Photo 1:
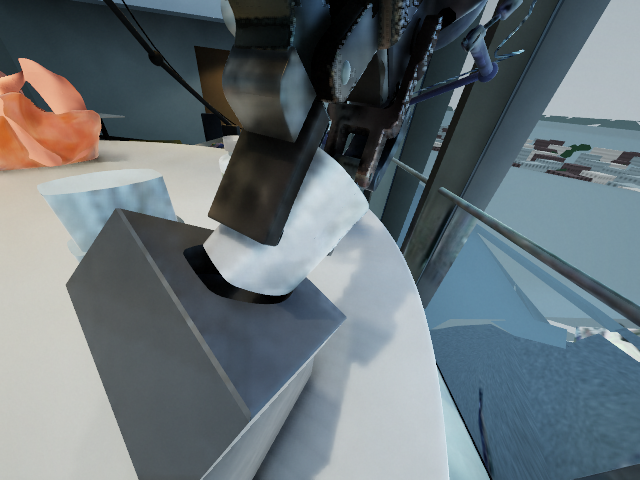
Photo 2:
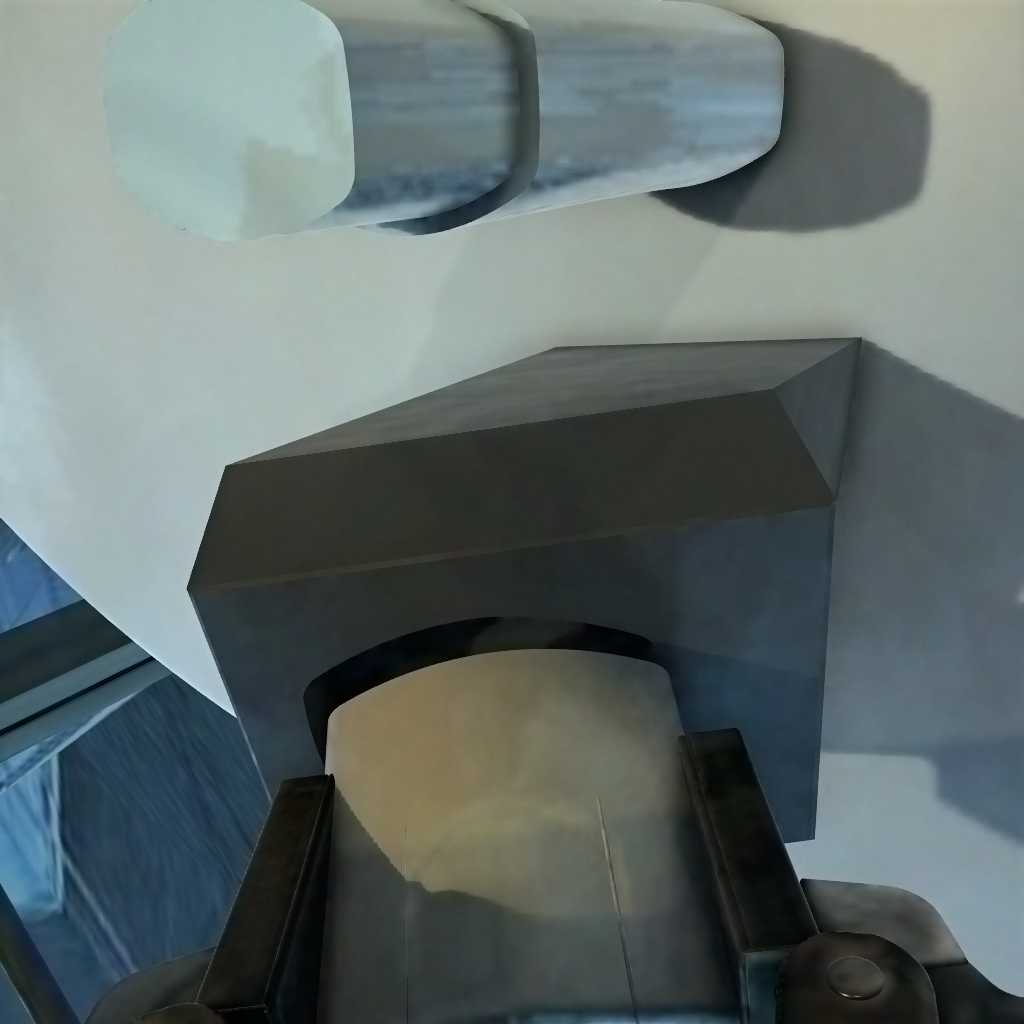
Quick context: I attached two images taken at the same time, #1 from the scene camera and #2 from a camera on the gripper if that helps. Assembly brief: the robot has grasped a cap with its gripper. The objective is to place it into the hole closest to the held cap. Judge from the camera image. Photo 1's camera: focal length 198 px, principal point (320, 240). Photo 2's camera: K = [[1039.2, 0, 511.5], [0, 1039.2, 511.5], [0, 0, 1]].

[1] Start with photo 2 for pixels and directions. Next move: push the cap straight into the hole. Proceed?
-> No. Swing the cap's back end 5° toward the viewer, pivoting on its leading end. Move the cap 2.1 mm to the left. Then guide it straight in.
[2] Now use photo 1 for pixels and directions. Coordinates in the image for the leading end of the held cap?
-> (259, 265)
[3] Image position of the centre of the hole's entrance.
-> (251, 271)
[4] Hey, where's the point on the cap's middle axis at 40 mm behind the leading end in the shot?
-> (329, 188)
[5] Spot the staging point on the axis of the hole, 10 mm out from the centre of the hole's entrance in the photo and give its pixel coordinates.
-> (266, 251)
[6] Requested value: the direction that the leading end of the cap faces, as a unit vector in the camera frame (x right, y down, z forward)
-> [-0.68, 0.73, 0.13]
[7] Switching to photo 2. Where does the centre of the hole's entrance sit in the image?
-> (487, 713)
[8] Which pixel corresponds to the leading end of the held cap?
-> (504, 729)
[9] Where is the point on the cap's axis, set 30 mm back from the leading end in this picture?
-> (521, 943)
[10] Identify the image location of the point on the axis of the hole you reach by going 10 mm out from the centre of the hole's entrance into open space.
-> (490, 770)
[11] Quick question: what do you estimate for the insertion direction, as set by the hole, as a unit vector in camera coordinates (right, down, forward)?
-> [-0.06, -0.56, 0.83]
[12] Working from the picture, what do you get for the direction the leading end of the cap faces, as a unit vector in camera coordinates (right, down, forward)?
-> [-0.07, -0.63, 0.78]
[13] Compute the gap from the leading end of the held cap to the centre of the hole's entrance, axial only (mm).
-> 3.0 mm
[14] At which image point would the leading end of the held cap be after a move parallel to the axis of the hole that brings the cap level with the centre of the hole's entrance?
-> (502, 712)
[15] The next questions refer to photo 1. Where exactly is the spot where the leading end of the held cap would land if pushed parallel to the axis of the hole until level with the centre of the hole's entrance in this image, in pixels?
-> (255, 271)
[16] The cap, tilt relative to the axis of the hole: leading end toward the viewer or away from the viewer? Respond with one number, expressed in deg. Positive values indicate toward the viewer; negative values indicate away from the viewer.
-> -2
